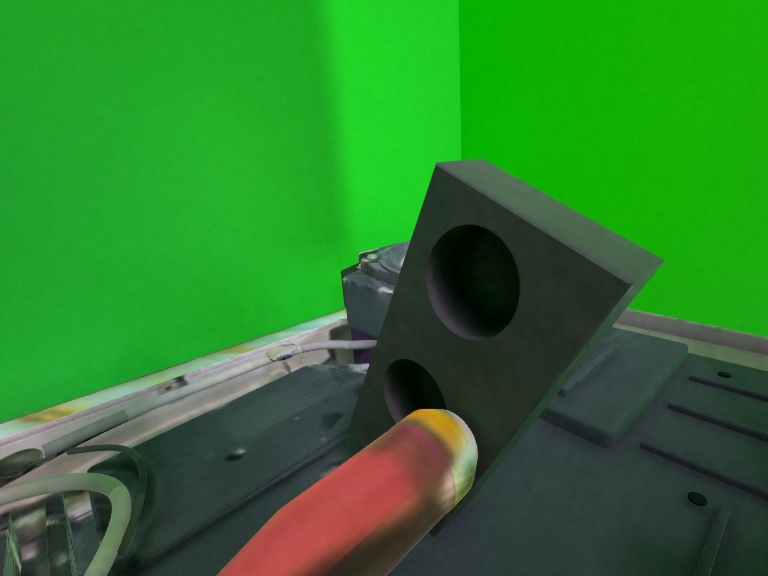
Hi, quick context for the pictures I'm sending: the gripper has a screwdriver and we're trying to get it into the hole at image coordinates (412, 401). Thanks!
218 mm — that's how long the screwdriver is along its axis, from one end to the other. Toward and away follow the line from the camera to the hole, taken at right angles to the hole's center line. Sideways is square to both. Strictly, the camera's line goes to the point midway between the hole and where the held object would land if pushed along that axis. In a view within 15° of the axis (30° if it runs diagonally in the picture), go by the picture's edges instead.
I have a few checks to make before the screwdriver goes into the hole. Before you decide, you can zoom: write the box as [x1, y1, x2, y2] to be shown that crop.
[240, 126, 690, 576]
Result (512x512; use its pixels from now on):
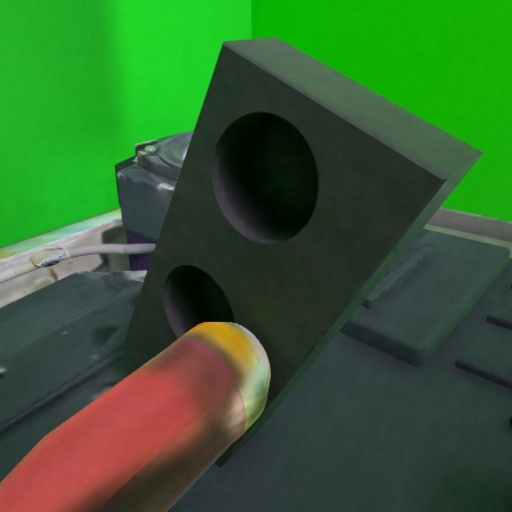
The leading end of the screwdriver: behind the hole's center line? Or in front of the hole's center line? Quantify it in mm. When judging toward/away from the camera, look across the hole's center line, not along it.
in front, 8 mm
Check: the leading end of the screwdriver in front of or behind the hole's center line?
in front
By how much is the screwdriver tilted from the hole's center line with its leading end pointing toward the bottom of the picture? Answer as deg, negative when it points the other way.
-1
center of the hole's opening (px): [196, 313]
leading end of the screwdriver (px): [240, 357]
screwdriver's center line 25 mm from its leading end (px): [178, 407]
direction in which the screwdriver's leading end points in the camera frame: [0.73, -0.27, 0.63]
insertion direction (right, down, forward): [0.74, -0.25, 0.63]
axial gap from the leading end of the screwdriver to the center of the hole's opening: 1 mm
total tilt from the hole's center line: 1°
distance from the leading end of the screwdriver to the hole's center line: 19 mm
